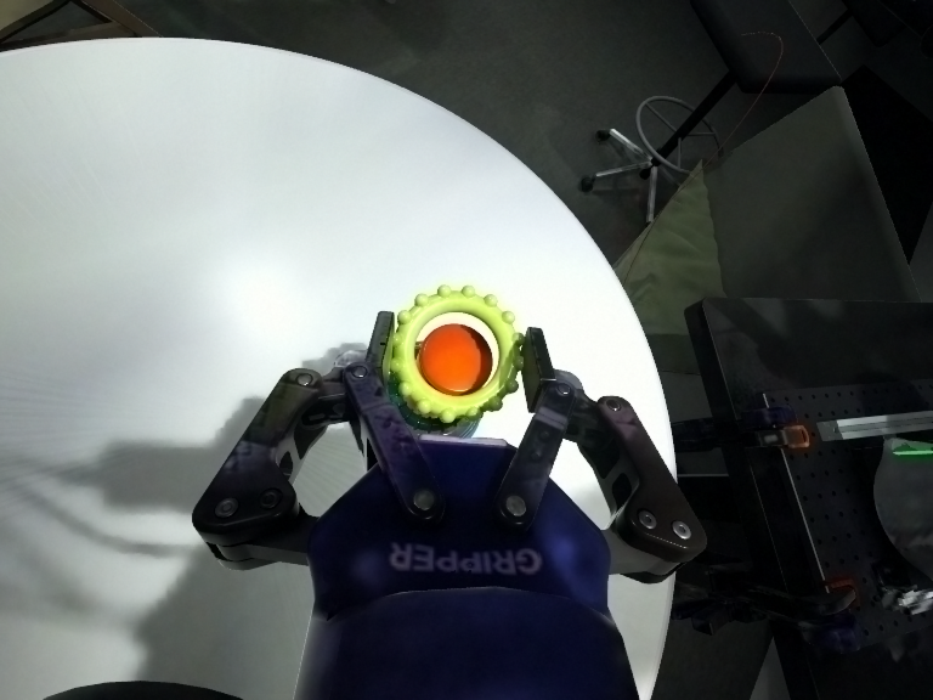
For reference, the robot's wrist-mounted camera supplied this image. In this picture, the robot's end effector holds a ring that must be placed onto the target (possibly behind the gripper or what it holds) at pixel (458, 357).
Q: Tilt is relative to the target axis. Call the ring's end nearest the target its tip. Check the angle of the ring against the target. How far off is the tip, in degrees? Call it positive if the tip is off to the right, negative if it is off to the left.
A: +6°
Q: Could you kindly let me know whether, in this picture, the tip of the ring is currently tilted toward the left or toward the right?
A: The tip is tilted toward the right.
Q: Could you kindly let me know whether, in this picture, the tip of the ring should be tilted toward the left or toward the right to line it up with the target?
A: The tip should be tilted toward the left.
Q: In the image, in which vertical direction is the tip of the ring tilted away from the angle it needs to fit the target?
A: Up
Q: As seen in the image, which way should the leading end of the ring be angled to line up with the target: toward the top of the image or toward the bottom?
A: bottom
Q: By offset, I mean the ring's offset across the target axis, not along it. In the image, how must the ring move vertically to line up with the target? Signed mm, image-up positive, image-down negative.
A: +1.8 mm
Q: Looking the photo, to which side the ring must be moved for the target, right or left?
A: Right
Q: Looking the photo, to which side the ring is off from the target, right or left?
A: Left
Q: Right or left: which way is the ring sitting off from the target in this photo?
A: left
